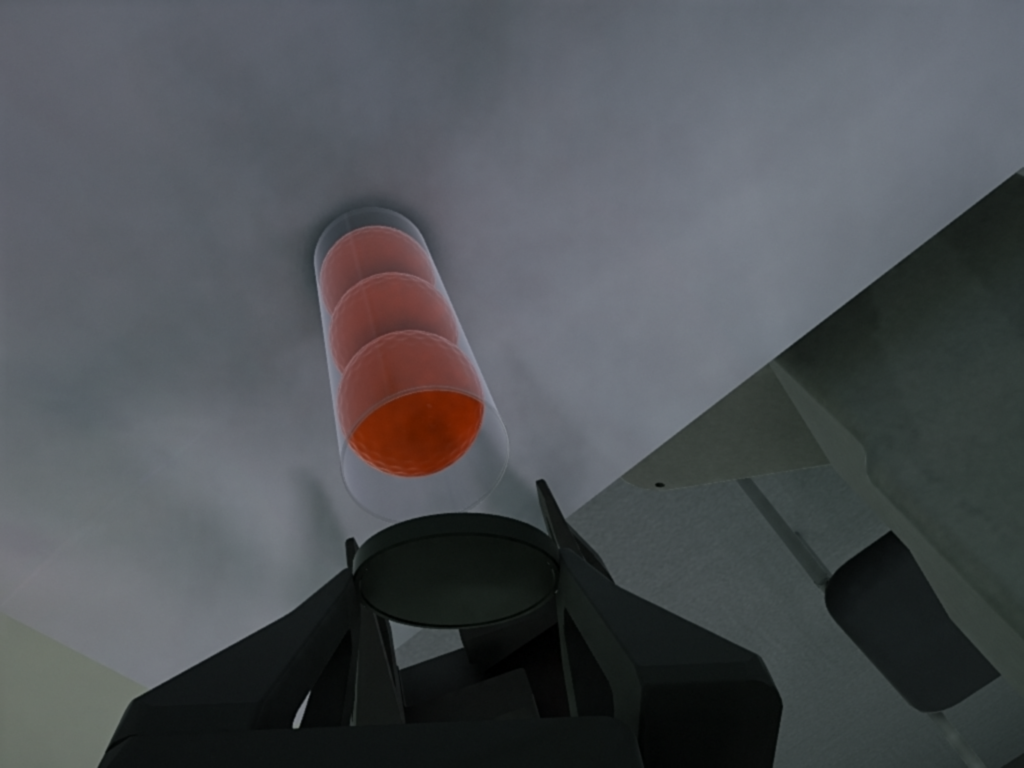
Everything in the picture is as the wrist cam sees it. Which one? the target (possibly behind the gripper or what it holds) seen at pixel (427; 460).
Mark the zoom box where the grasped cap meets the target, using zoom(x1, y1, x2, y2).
zoom(230, 300, 650, 720)
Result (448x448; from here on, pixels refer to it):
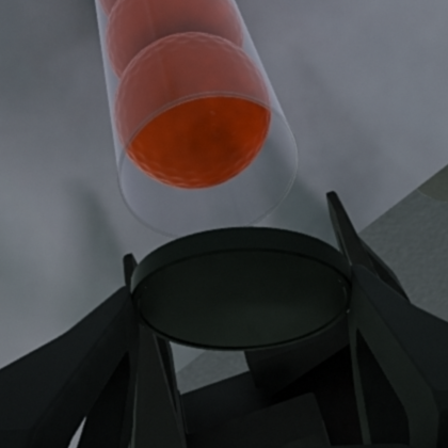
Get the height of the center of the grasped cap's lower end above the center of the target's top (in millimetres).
40.3
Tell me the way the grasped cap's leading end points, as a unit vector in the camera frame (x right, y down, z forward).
[-0.06, -0.77, 0.64]
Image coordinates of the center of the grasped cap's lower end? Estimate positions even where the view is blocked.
(242, 283)
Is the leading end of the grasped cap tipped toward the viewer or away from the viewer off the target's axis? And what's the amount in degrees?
16° toward
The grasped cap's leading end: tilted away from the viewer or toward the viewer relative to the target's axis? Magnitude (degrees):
16° toward
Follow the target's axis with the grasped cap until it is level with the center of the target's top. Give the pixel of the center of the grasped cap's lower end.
(211, 171)
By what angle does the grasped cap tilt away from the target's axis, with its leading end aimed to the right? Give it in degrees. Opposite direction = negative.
+13
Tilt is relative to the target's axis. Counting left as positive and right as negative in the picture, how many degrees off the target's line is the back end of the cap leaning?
13°
